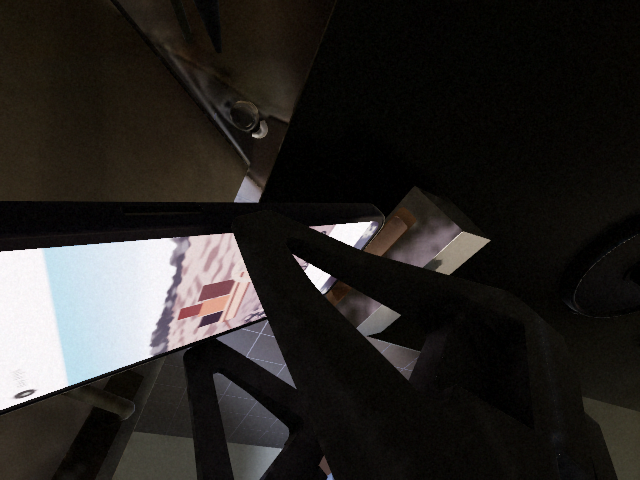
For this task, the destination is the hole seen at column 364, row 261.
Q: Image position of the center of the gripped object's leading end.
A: (349,256)

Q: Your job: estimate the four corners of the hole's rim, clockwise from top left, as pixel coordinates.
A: (396,214), (408,227), (337,302), (329,288)

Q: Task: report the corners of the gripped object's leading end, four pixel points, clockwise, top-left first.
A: (374,211), (386,223), (329,293), (321,281)

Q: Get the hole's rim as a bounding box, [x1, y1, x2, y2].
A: [329, 214, 408, 302]

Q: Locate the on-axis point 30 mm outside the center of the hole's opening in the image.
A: (336,259)

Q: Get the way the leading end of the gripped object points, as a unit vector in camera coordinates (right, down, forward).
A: [0.71, -0.10, 0.70]

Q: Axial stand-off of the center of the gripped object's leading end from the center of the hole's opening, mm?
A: 31.0 mm

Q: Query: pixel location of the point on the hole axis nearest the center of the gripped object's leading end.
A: (335,259)

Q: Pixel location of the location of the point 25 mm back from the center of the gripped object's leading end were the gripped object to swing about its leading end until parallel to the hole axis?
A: (320,254)

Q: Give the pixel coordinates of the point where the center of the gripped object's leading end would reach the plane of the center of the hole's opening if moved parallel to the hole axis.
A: (379,258)

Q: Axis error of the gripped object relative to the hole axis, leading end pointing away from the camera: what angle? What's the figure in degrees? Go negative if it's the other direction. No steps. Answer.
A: 2

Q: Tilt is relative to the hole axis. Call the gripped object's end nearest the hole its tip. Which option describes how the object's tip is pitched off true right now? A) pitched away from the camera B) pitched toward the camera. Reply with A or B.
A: A

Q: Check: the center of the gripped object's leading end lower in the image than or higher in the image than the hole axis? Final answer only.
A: higher

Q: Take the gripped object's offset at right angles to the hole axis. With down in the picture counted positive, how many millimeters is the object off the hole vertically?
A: -2.8 mm

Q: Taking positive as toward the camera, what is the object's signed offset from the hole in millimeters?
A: +12.4 mm

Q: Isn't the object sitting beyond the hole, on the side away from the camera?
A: No

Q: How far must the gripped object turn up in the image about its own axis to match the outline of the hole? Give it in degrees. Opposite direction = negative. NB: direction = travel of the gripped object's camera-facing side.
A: 1

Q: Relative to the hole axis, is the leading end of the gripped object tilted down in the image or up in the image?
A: up

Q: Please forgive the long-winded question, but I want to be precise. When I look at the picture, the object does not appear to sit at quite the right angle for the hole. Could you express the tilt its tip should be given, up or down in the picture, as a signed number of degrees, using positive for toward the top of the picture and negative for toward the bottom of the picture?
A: -11°

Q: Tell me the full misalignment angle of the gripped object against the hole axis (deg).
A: 11
